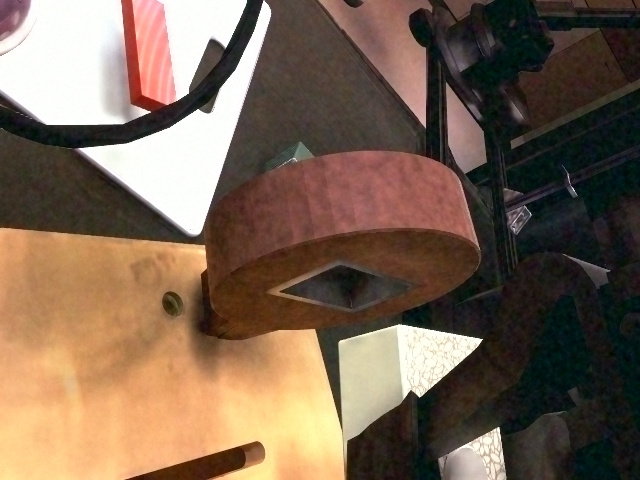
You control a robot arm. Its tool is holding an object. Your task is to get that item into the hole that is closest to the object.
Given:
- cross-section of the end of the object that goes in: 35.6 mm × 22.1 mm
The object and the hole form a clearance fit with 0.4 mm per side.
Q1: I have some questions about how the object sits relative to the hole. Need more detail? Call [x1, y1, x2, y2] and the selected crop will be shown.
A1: [190, 110, 560, 480]
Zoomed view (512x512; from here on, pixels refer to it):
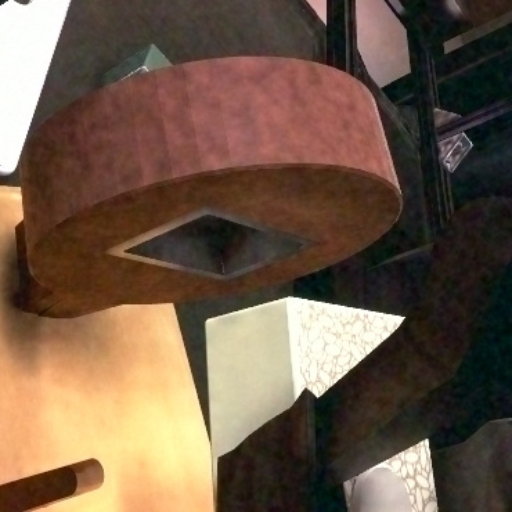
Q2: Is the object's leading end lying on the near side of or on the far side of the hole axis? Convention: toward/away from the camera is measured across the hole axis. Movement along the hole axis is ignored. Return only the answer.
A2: Near side
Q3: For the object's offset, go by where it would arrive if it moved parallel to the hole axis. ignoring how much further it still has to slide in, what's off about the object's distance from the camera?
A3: it's too close
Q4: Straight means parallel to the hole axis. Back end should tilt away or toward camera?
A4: toward
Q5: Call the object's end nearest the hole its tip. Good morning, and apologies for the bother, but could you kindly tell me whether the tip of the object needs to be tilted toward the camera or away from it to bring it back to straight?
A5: Away
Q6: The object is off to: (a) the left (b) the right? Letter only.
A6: b
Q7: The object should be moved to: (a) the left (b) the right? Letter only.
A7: a
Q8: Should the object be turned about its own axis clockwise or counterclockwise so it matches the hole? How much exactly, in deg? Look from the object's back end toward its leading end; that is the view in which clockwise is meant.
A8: Clockwise, 10 degrees
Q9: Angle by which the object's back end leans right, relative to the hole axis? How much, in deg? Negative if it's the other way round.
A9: -7
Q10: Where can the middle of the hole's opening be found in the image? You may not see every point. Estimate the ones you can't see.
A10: x=217, y=247
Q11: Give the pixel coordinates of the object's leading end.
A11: x=309, y=318
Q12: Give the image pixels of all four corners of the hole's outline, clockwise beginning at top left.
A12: x=121, y=251, x=207, y=213, x=305, y=244, x=224, y=275
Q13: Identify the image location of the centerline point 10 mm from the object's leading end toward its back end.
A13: x=314, y=370
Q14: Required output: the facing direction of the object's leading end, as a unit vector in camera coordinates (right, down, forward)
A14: [-0.04, -0.93, 0.36]
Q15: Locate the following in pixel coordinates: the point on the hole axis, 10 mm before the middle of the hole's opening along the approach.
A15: x=225, y=291
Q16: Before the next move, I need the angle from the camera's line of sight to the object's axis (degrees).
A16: 79 degrees
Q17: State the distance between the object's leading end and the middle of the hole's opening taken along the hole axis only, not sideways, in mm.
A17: 21.9 mm
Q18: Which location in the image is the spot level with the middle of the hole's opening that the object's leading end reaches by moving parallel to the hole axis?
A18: x=286, y=213
